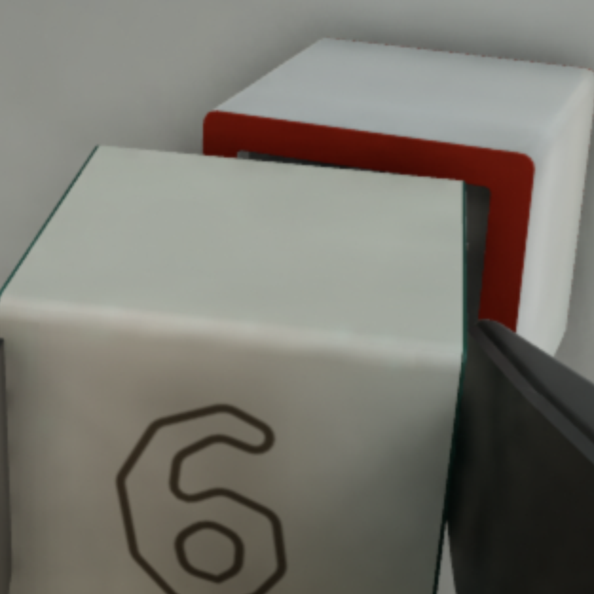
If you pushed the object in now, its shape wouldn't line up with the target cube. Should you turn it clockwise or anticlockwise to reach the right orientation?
Turn it anticlockwise.

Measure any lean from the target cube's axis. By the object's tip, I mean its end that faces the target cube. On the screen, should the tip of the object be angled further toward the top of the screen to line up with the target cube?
No

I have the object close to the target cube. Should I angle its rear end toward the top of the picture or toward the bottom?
Top

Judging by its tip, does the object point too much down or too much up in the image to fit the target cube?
up

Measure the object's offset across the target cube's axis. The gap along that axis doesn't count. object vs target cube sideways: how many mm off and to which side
4.8 mm, left

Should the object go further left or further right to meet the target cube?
right

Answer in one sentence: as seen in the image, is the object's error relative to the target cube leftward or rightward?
Its error is leftward.

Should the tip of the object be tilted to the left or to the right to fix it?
The tip should be tilted to the right.
